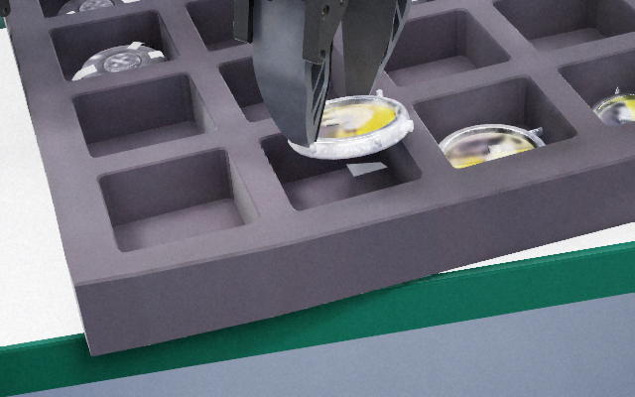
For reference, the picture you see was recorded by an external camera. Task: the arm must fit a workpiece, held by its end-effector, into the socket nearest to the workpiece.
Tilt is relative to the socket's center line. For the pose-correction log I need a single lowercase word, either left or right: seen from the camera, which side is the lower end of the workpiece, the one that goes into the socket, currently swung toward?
right

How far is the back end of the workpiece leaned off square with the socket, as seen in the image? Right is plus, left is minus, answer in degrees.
-3.6°

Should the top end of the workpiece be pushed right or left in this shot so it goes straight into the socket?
Right.

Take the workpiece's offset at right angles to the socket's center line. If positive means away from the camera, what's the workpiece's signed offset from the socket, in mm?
+6.4 mm

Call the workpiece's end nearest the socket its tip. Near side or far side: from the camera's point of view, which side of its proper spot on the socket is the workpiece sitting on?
Far side

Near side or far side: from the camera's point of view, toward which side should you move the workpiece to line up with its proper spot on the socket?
Near side

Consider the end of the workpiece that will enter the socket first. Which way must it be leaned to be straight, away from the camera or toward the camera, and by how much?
Away from the camera, 10.0°

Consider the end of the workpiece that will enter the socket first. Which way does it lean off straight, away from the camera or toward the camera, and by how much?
Toward the camera, 10.0°

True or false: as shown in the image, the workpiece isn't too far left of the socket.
True
